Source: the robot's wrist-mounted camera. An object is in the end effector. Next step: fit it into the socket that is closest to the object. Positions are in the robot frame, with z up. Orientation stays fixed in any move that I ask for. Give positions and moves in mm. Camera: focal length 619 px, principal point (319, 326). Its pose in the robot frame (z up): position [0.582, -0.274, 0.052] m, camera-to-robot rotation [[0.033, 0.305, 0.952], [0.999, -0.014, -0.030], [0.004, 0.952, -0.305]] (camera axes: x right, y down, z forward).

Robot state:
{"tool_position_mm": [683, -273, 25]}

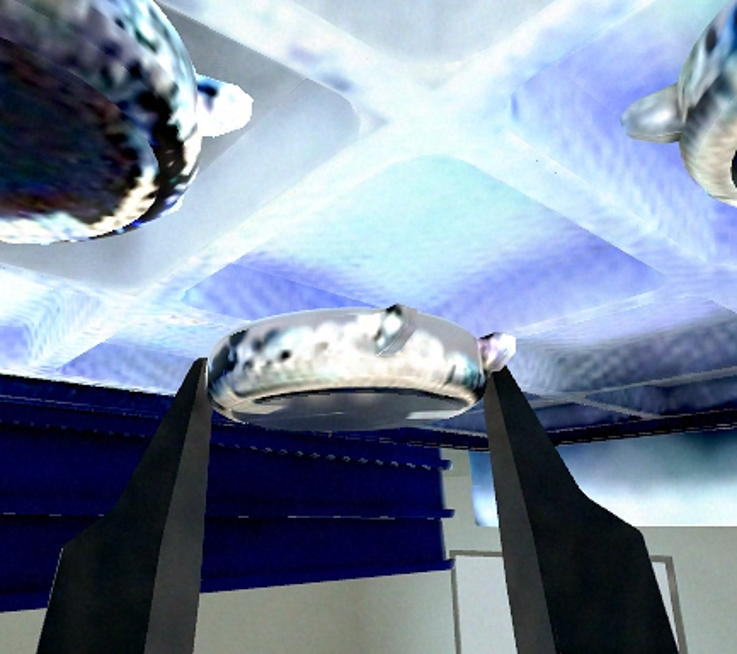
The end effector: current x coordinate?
683
